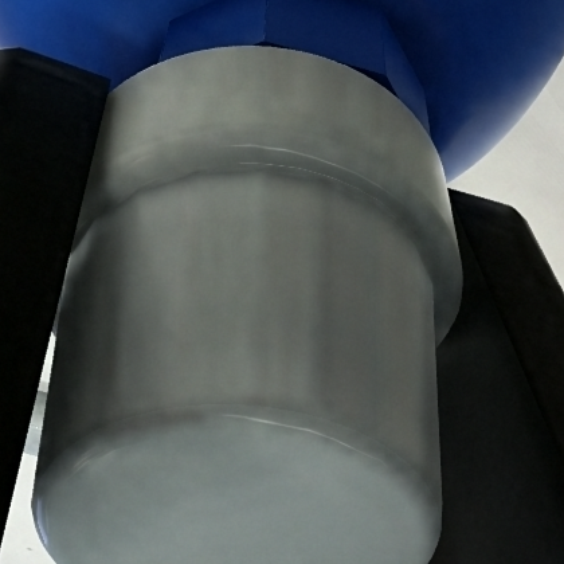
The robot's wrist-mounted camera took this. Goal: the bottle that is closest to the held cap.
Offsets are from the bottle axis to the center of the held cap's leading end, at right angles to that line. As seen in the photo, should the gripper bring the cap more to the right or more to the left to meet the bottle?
It should bring it more to the right.
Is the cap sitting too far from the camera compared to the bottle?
Yes
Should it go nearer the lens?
Yes
